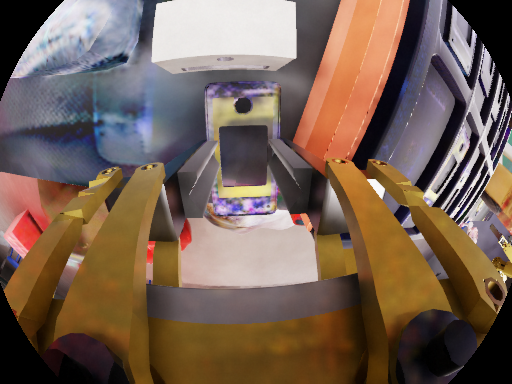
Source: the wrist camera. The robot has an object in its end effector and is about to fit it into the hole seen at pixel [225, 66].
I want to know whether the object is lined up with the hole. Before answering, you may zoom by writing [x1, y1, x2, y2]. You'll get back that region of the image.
[140, 40, 340, 240]
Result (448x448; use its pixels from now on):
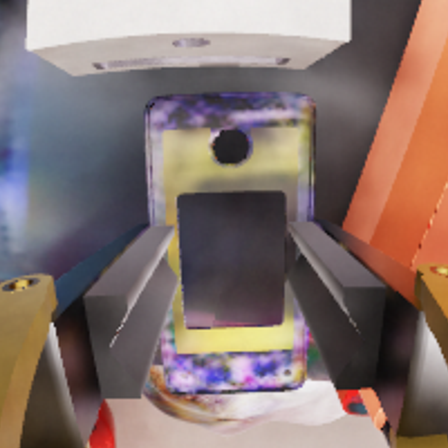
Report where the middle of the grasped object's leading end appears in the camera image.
[230, 93]
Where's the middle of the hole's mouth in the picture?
[191, 59]
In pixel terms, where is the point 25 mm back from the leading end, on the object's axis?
[231, 172]
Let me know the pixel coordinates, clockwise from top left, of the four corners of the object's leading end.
[147, 96], [312, 93], [308, 95], [151, 99]
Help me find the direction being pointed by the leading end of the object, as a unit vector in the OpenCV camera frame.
[0.00, -0.90, -0.44]
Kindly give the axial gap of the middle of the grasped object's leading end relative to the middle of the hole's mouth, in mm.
11.0
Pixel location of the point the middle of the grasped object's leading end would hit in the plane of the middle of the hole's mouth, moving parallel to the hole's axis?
[230, 59]
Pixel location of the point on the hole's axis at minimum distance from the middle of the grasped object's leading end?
[191, 93]
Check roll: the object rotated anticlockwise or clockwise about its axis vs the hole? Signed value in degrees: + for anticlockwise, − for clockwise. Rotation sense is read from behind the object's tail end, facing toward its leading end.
5
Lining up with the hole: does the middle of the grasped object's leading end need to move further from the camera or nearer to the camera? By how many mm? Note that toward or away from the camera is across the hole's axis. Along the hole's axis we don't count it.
Can't tell exactly from this view: somewhere between 8.0 mm nearer and 5.0 mm further. I'd look again from closer, or from another side.
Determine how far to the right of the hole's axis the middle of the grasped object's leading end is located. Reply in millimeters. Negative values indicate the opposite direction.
11.7
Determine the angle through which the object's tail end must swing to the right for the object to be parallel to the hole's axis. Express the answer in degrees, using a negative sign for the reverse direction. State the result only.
-1
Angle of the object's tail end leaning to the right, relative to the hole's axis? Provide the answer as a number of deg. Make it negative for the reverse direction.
1
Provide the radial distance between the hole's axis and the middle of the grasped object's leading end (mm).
11.8
